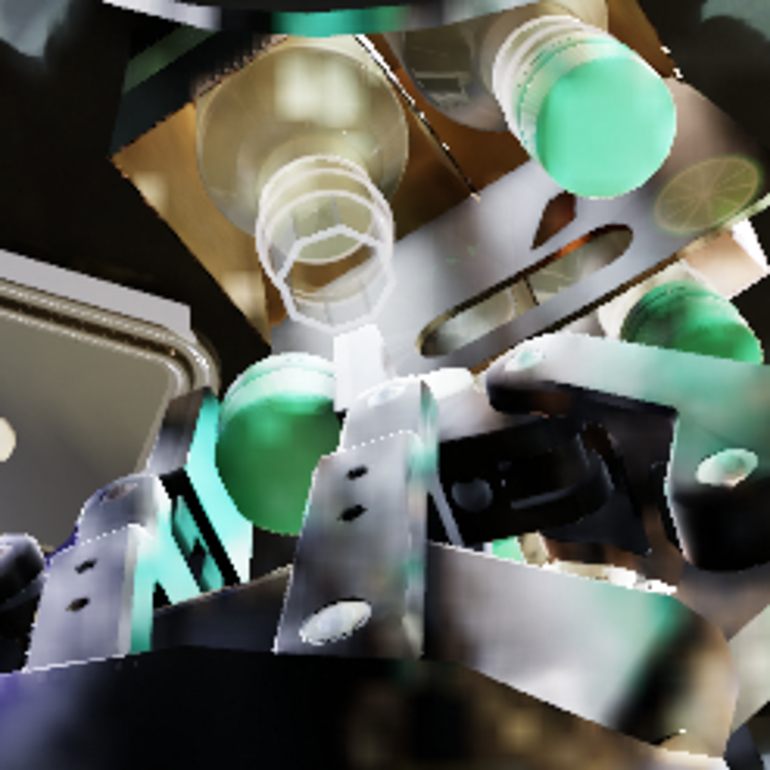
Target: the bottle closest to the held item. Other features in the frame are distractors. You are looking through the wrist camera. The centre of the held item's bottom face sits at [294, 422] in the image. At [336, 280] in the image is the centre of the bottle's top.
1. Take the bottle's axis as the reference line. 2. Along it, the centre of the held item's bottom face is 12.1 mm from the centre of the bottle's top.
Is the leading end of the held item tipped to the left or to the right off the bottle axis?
right
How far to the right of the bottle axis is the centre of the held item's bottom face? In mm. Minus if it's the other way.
-12
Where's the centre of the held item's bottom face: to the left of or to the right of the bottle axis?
left
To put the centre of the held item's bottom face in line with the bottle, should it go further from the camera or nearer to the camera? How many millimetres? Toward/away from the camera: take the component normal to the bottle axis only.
19 mm nearer
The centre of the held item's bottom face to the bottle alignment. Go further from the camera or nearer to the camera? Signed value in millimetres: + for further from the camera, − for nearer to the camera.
-19
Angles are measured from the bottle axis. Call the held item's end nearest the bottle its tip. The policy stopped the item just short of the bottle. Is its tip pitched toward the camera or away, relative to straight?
Its tip is pitched away from the camera.
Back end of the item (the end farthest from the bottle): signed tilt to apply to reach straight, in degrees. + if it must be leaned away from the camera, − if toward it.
11°
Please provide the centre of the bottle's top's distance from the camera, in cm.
19.0 cm
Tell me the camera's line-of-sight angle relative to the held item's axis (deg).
24
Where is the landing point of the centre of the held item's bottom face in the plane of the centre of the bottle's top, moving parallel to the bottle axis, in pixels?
[289, 383]
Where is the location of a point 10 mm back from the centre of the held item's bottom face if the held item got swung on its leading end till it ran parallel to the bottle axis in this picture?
[299, 456]
